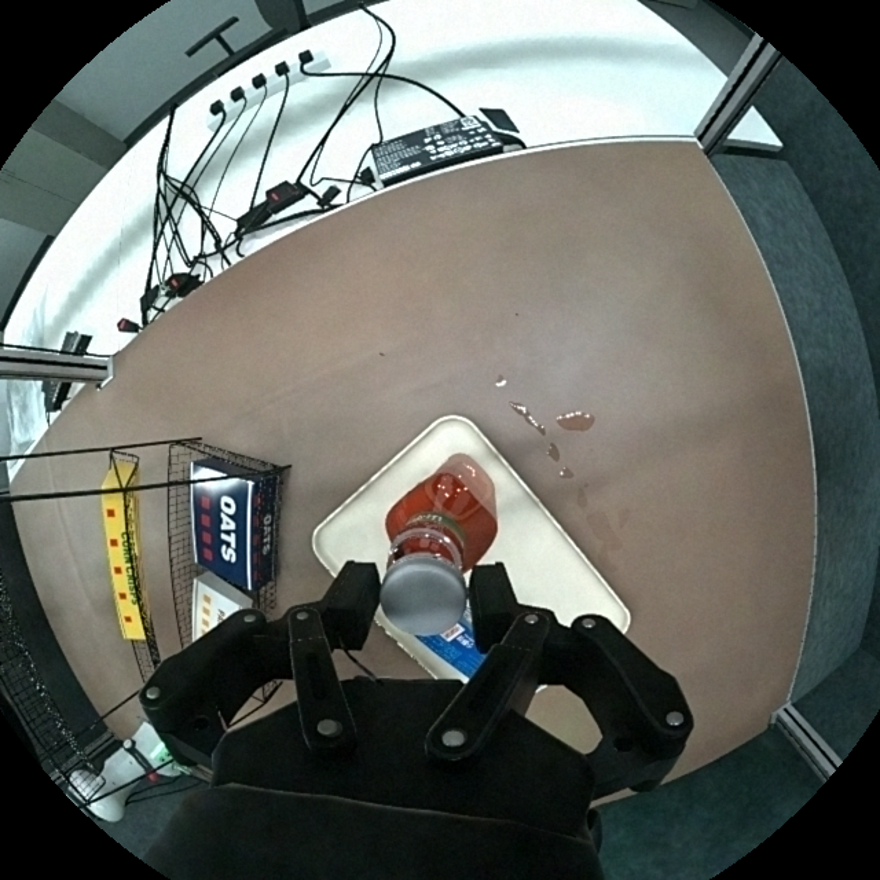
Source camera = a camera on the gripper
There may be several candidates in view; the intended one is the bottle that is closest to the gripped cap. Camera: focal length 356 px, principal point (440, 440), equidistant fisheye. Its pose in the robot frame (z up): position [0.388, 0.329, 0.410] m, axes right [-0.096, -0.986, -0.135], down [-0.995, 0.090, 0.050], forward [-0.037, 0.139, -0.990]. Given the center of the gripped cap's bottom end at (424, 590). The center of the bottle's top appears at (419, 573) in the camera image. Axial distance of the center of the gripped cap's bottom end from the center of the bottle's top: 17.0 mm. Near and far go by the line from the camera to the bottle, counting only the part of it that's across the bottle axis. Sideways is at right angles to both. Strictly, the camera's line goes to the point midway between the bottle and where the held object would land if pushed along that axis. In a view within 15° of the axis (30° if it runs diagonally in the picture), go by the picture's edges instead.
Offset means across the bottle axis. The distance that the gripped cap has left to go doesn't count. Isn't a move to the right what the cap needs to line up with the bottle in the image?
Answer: No
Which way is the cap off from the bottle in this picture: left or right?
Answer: right
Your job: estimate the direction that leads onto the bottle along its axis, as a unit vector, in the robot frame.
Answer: [0.00, 0.00, -1.00]
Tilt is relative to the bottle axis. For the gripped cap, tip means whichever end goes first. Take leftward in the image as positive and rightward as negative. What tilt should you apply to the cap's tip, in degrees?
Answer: -7°
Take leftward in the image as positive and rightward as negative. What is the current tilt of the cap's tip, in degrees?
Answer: 7°
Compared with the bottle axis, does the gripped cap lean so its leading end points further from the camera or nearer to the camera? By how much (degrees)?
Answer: 0°
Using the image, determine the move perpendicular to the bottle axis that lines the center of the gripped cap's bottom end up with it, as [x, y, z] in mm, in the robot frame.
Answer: [1.9, 5.5, 0.0]
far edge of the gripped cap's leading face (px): (410, 622)
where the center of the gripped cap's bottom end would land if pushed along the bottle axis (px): (430, 576)
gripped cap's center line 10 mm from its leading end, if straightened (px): (420, 600)
